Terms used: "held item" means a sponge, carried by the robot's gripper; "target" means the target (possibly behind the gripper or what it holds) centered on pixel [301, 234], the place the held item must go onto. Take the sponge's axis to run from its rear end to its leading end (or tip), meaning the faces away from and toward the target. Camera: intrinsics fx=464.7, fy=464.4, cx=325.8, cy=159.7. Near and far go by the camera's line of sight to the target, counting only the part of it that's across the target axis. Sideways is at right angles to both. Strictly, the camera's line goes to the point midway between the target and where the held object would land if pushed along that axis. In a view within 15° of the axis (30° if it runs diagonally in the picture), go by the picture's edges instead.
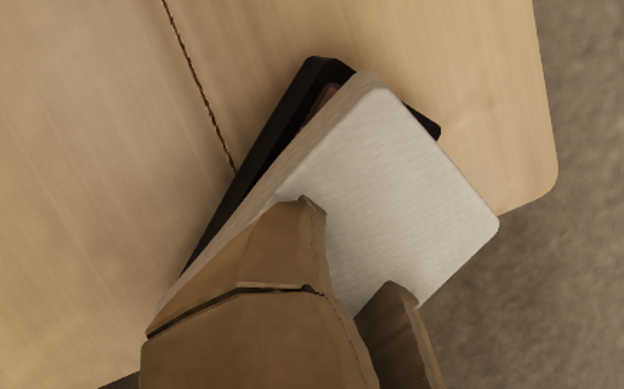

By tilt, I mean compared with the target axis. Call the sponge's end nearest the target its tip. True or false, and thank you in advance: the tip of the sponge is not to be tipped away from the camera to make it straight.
False
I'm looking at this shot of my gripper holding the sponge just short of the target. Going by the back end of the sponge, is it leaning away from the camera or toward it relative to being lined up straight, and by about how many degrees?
Away from the camera, 9°
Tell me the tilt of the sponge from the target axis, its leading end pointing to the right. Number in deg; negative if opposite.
6
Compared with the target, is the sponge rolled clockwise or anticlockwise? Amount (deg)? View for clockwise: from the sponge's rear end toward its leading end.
Clockwise, 6°
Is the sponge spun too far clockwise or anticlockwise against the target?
clockwise
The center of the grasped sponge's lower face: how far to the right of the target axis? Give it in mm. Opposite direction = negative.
7.2
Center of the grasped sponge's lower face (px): (326, 243)
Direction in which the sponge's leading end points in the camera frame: [-0.16, -0.45, 0.88]
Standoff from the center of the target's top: 13.0 mm
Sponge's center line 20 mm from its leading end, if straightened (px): (339, 271)
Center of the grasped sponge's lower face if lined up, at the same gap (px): (307, 249)
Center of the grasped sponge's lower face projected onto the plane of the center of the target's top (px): (319, 228)
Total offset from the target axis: 7.3 mm
